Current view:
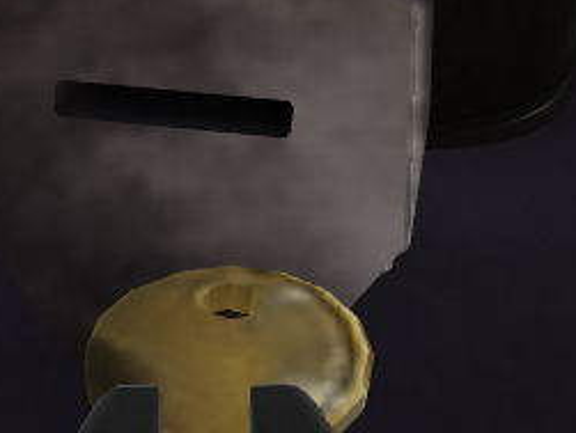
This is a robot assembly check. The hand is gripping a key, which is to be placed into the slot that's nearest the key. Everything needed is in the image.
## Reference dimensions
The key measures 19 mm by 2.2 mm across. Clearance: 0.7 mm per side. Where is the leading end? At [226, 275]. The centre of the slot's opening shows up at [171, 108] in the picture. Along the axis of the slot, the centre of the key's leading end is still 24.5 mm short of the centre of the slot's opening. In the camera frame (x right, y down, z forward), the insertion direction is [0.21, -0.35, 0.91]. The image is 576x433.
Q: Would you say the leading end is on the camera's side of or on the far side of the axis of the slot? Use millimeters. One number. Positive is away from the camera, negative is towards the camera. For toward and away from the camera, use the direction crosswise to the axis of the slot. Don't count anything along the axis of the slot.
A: -4.5
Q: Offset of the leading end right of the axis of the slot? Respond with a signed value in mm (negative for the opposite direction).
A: 8.1
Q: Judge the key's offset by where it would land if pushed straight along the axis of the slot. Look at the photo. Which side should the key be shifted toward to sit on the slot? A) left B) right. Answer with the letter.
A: A
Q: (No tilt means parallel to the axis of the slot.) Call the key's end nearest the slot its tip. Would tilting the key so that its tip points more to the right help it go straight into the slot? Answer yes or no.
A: yes
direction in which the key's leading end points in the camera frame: [0.05, -0.36, 0.93]
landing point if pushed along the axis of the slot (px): [279, 98]
